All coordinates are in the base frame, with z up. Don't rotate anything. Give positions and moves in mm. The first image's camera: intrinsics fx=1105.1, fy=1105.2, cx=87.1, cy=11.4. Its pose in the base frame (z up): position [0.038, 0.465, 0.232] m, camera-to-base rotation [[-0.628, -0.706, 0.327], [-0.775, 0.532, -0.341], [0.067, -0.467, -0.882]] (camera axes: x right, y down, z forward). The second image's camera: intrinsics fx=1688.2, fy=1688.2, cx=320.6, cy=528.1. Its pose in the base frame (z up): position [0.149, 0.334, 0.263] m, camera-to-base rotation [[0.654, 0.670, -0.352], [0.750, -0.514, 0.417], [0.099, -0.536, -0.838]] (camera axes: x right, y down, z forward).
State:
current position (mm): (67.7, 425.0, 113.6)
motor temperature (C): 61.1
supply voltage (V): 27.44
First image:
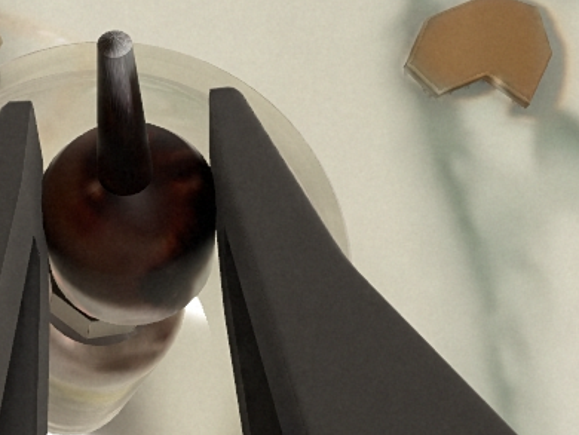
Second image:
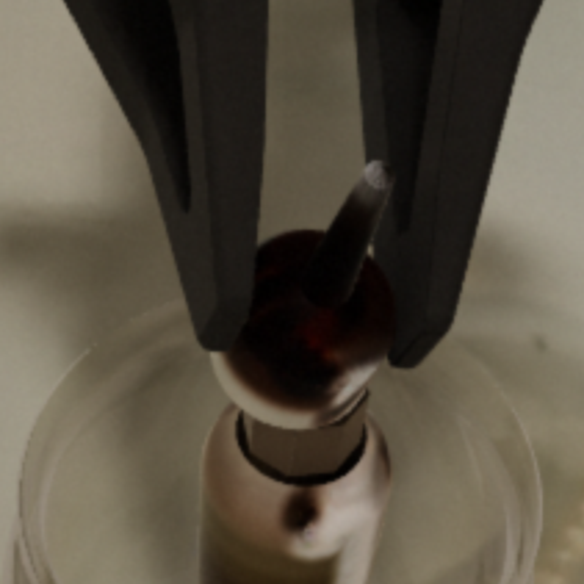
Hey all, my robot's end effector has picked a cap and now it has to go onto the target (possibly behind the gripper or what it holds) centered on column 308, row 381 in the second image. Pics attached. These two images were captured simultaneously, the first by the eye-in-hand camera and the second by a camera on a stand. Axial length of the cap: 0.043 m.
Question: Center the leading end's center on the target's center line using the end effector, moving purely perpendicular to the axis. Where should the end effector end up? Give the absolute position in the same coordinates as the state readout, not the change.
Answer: (69.6, 427.1, 113.6)
